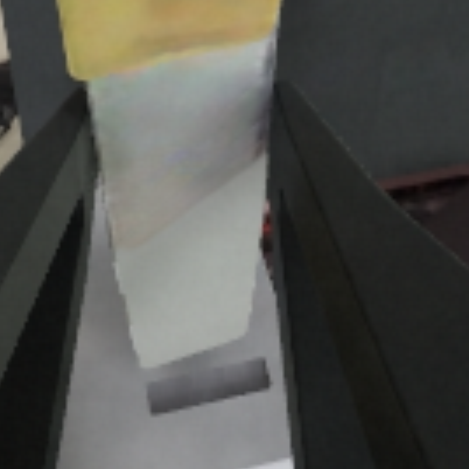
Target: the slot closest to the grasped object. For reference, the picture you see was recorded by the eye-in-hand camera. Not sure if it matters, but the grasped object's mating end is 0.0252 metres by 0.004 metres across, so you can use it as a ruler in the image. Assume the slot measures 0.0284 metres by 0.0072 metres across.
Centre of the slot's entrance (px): [208, 385]
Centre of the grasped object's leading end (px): [189, 345]
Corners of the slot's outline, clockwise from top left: [145, 383], [264, 356], [272, 388], [149, 416]
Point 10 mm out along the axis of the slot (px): [206, 358]
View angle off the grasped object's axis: 18°
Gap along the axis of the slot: 15.1 mm
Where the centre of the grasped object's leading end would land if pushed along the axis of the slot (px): [193, 386]
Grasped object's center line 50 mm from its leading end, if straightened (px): [175, 182]
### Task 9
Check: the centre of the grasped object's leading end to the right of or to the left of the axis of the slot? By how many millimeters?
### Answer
Left, 3.5 mm
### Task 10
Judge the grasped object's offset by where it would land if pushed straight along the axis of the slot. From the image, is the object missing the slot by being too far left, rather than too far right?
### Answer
Yes
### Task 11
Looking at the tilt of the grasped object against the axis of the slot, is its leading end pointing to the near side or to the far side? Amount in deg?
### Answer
Far side, 14°
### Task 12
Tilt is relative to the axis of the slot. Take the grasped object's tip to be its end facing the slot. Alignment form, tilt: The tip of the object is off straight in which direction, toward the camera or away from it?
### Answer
The tip is off straight by 14° away from the camera.
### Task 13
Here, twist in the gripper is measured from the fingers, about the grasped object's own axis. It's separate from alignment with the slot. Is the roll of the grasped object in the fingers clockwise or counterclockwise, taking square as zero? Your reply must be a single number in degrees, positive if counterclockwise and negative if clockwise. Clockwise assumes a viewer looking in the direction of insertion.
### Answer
17
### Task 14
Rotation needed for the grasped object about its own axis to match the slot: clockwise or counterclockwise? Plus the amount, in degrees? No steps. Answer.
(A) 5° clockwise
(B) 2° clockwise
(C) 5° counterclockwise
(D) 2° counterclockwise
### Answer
A
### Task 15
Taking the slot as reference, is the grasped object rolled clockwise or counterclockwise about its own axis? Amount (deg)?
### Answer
Counterclockwise, 5°
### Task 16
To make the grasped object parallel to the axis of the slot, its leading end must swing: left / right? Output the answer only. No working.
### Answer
Right
